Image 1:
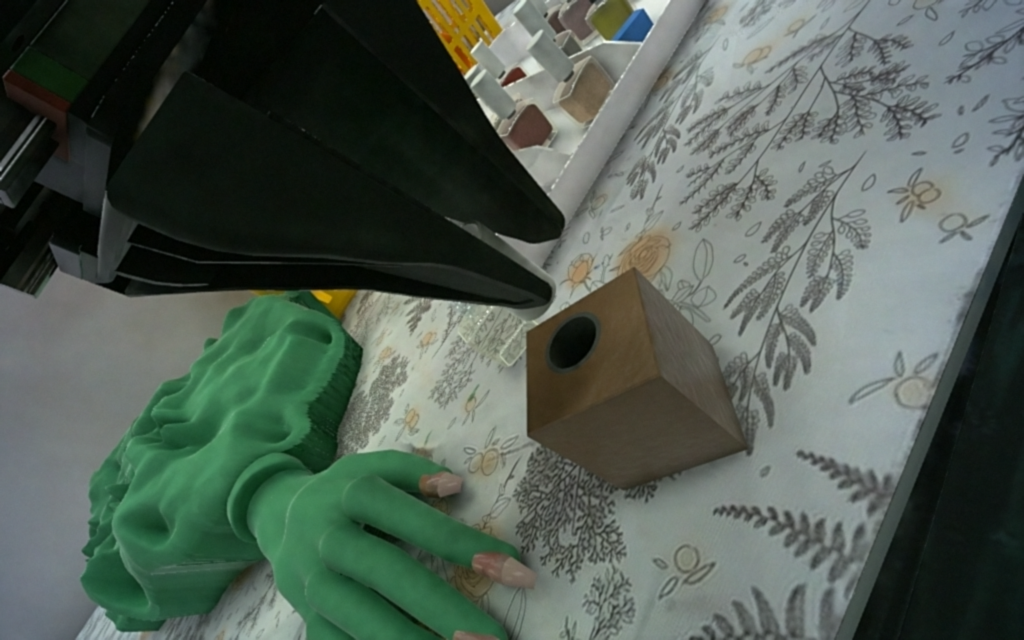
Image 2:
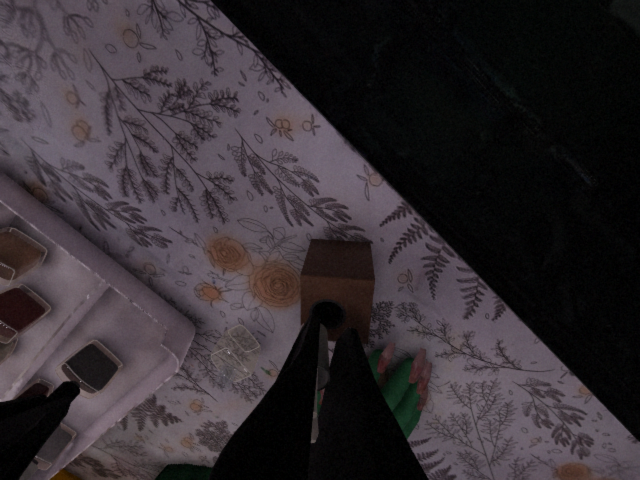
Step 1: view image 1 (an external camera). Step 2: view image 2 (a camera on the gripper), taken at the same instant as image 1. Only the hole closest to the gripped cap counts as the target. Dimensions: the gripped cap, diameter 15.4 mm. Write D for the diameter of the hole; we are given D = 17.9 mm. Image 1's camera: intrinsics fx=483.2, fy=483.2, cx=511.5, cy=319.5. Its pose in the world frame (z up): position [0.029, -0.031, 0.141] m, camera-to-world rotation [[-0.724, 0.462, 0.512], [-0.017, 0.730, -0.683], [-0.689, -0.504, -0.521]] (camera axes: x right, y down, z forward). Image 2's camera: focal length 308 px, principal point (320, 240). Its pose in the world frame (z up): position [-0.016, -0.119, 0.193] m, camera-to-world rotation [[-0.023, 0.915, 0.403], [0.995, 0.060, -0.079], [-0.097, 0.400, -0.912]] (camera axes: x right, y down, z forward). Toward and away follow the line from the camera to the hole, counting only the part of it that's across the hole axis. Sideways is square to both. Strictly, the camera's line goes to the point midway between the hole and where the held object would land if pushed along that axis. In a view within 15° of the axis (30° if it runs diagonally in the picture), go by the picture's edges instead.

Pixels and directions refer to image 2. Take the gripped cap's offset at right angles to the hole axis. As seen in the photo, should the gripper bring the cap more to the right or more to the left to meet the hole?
It should bring it more to the right.
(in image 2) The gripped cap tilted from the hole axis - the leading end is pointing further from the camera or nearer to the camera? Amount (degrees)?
1.5 deg further
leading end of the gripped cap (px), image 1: (537, 298)
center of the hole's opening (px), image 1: (571, 342)
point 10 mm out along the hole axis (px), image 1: (550, 325)
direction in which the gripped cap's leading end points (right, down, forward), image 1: [0.68, 0.42, 0.61]
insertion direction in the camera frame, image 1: [0.69, 0.50, 0.52]
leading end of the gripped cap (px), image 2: (312, 332)
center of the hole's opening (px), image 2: (327, 314)
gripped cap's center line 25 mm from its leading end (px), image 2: (312, 369)
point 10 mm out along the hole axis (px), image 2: (326, 326)
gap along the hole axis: 16 mm
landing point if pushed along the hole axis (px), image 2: (315, 313)
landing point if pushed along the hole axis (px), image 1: (570, 325)
